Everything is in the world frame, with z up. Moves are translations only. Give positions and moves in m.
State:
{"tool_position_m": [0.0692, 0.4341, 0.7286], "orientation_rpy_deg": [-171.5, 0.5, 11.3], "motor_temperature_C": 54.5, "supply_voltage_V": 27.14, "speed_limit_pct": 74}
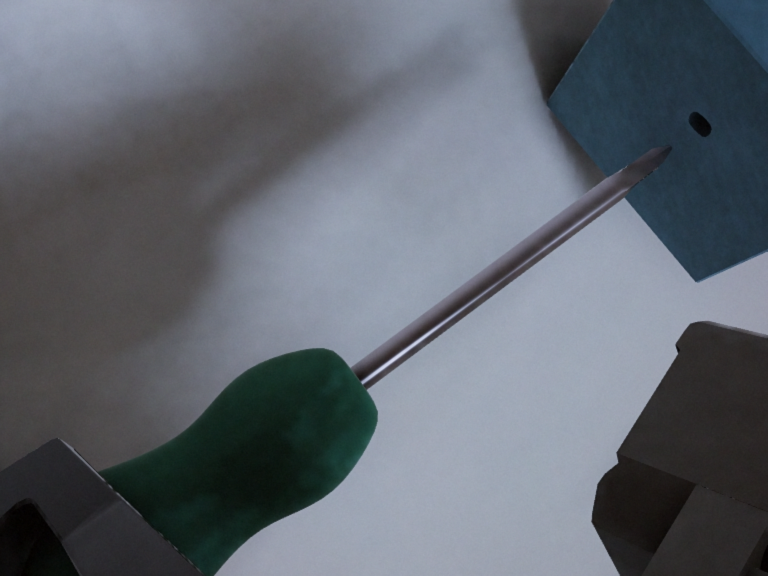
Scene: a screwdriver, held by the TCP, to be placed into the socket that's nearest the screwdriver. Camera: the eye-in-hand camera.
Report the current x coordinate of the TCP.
0.0692
